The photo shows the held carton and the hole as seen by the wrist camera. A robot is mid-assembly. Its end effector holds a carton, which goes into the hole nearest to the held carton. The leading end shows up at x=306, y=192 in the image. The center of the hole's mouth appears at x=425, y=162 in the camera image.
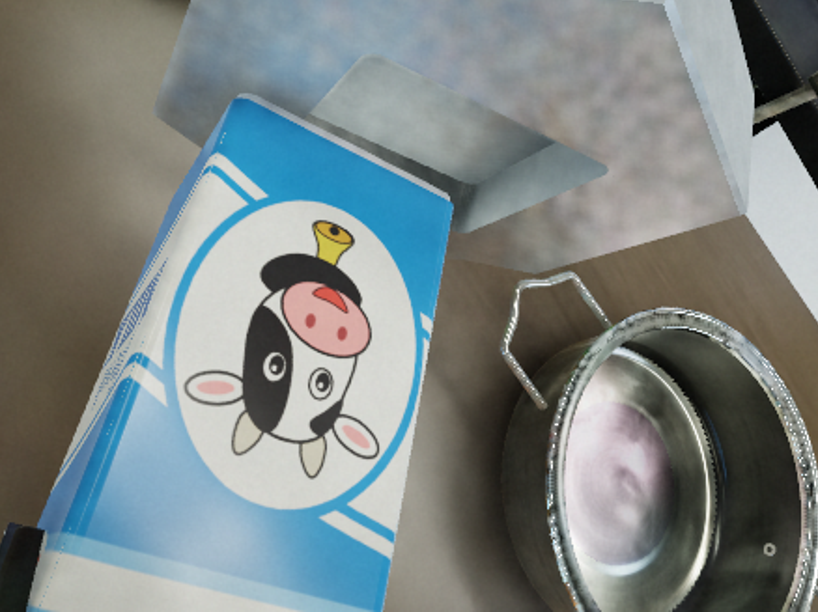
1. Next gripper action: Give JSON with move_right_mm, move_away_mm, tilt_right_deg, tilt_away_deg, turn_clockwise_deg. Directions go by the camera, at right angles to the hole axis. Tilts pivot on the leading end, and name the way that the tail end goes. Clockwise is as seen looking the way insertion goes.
{"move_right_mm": 18.1, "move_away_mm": -14.4, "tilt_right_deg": 0, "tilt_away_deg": 10, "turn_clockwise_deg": -1}
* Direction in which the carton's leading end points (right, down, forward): [0.22, -0.85, 0.48]
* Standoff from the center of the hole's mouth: 4.3 mm
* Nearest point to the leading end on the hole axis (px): x=419, y=185
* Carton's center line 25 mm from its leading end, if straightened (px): x=267, y=325
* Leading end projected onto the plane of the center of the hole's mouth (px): x=312, y=170
